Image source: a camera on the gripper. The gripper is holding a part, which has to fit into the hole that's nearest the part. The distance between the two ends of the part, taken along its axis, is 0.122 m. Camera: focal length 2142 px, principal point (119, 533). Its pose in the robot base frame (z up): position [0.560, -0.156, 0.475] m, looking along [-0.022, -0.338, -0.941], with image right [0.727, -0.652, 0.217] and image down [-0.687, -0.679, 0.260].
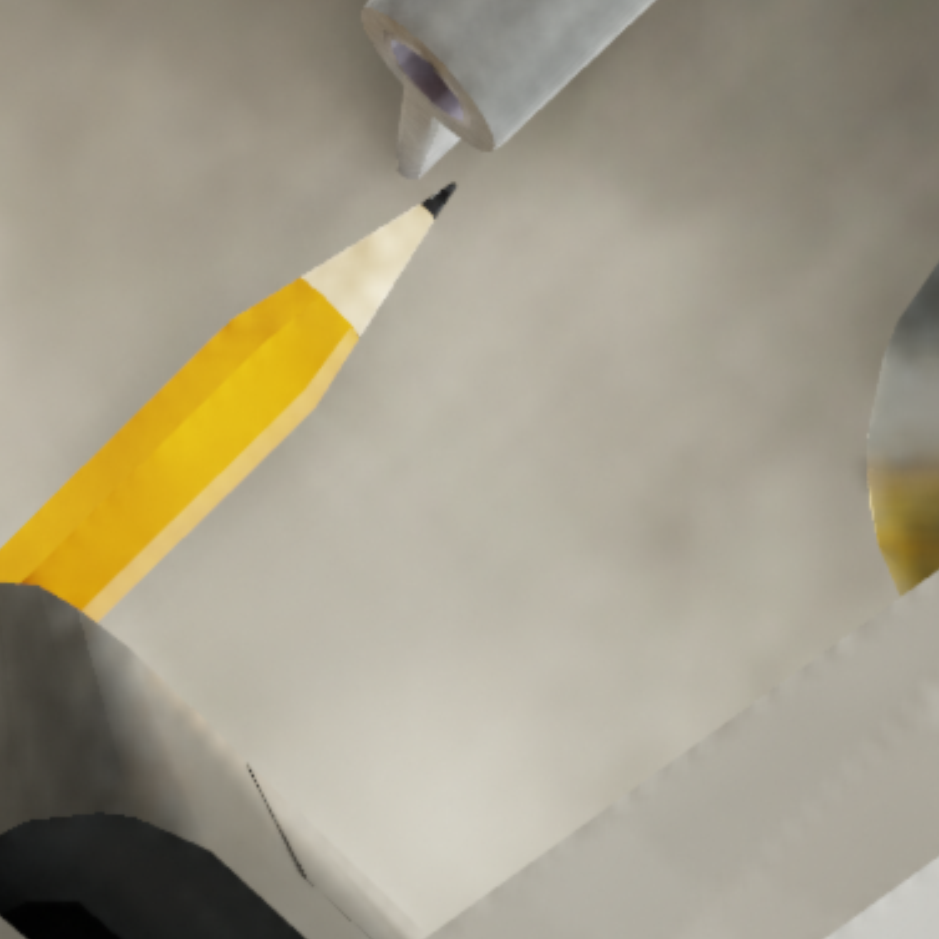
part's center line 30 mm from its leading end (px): (115, 519)
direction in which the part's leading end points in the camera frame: [0.71, -0.70, -0.04]
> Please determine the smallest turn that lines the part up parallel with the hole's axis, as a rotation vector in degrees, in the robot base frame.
[0, 0, -2]
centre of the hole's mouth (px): (427, 80)
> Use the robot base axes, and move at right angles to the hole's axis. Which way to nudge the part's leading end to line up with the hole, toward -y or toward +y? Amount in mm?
+y, 4 mm
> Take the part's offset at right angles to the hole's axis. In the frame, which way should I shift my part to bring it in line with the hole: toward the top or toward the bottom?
top
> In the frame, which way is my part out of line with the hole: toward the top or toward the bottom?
bottom
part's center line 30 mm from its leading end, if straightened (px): (107, 512)
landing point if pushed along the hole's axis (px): (510, 131)
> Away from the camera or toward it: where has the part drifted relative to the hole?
Toward it
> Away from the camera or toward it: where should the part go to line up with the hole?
Away from it
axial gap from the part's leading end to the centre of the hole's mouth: 5 mm
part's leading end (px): (455, 184)
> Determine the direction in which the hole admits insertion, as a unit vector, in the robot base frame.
[1.00, 0.00, 0.00]
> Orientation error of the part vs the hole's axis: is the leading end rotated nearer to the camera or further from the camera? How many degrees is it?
nearer, 1 degree
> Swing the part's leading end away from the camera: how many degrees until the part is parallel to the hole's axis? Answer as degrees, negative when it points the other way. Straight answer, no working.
+1
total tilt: 2 degrees
